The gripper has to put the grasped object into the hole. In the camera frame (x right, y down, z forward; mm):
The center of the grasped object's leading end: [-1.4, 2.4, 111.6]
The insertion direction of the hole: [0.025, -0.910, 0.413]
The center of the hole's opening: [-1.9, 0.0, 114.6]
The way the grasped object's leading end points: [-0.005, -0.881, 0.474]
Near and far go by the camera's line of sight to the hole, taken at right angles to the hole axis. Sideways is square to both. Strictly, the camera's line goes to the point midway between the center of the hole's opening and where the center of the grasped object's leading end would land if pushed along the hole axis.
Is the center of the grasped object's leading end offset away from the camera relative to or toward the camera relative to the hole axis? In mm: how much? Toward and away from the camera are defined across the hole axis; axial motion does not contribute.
1.8 mm toward
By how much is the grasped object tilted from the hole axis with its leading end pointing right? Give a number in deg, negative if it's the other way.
-2
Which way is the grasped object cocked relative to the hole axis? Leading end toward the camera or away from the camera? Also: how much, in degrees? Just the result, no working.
4 degrees away
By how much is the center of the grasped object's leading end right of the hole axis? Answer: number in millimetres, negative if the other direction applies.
0.5
